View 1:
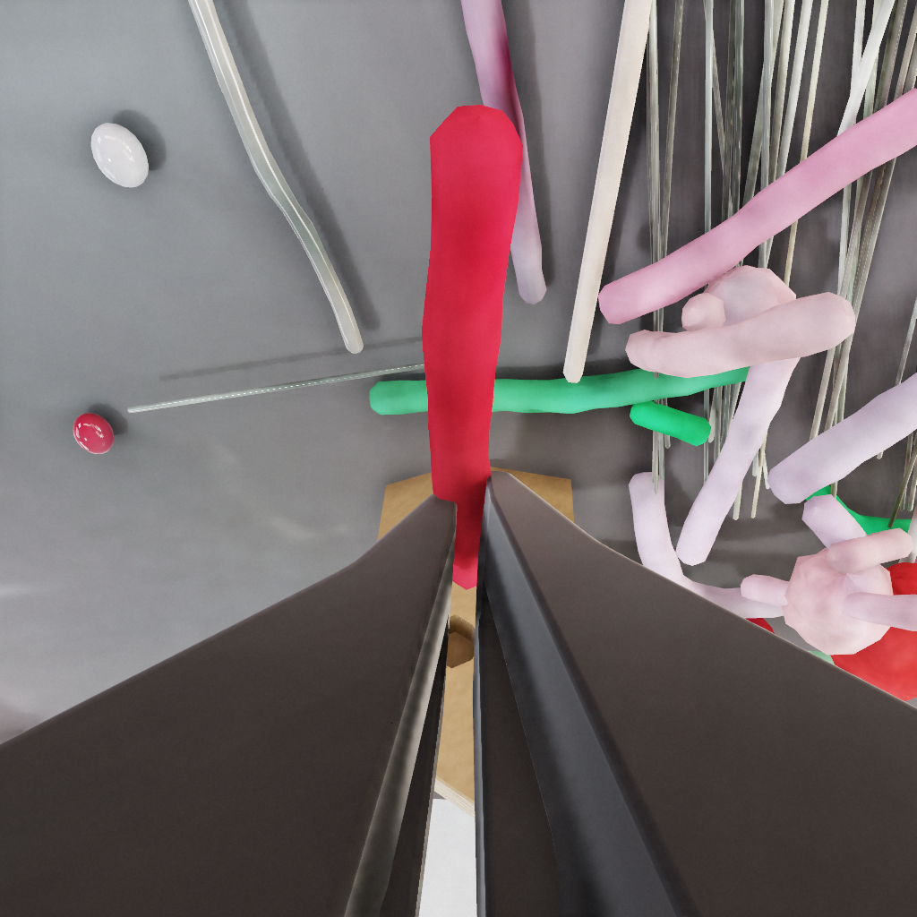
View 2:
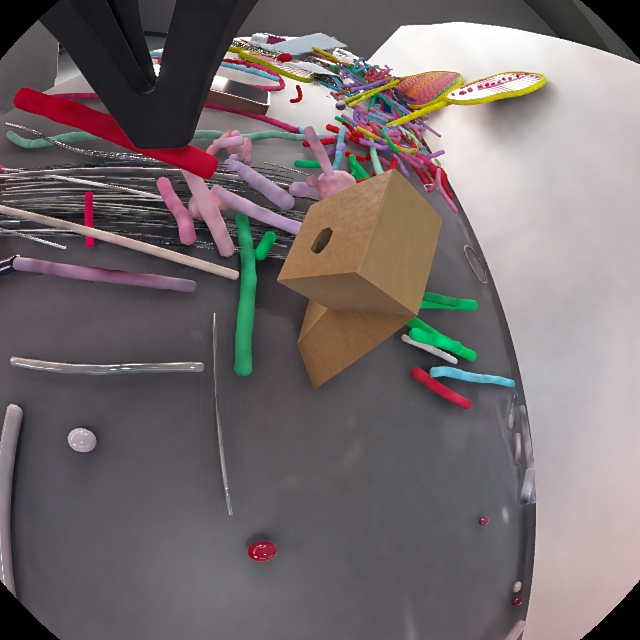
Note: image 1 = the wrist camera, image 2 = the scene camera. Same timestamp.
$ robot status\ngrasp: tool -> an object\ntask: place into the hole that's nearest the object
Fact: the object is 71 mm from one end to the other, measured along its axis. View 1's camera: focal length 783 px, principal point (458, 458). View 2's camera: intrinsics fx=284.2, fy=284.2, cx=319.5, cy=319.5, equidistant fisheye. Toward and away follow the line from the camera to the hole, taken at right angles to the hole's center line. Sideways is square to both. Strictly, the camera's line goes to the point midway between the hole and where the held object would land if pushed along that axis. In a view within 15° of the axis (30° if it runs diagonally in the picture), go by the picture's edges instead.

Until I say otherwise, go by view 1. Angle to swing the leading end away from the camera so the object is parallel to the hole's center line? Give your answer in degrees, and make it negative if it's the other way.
4.1
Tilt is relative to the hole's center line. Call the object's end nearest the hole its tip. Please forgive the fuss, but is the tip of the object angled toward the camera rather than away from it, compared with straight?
Yes
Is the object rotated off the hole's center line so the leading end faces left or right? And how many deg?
right, 0.3°
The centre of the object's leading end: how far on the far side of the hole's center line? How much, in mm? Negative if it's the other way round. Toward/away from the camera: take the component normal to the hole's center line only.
0
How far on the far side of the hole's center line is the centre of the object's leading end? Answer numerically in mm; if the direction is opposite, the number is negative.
0
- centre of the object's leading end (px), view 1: (467, 573)
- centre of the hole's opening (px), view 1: (454, 641)
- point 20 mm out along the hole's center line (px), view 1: (454, 605)
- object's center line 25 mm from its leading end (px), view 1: (470, 481)
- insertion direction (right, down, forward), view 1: [0.00, 0.48, 0.87]
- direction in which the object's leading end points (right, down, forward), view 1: [0.00, 0.55, 0.84]
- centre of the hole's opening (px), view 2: (321, 240)
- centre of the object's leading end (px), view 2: (216, 170)
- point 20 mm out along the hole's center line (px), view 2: (261, 202)
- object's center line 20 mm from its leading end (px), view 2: (148, 140)
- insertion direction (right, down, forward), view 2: [0.76, 0.38, 0.53]
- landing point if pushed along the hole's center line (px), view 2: (321, 236)
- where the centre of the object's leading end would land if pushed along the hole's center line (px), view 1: (465, 642)
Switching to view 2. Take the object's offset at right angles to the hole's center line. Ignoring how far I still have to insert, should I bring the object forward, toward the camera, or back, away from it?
I should bring it forward.
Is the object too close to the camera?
No.
